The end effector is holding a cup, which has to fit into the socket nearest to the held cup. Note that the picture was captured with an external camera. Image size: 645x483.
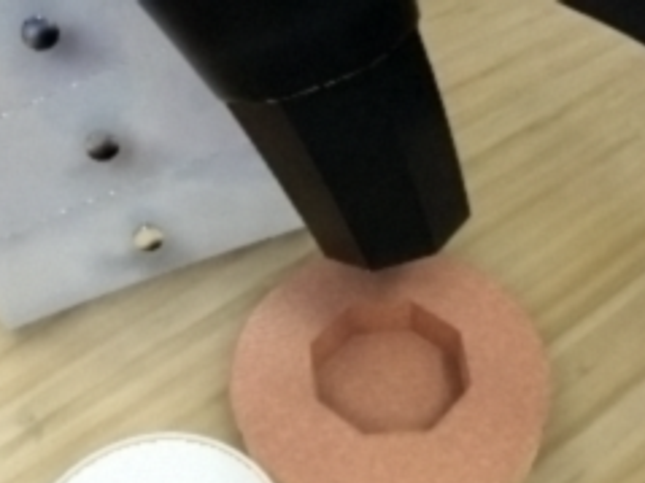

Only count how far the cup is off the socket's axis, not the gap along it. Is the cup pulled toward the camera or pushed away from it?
pushed
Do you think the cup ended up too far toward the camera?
No
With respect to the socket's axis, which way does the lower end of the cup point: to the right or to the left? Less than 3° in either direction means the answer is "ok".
Right
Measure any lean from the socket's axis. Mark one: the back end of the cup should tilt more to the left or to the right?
right
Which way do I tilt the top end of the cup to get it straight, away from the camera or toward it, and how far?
Toward the camera, 9 degrees
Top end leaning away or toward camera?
away
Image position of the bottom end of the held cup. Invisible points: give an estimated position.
(393, 219)
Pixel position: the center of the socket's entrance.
(388, 363)
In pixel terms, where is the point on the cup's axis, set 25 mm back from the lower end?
(366, 154)
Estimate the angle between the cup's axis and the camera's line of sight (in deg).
57
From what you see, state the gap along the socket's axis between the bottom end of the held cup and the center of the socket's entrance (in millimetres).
44
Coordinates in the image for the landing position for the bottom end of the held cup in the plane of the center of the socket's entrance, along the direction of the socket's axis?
(401, 310)
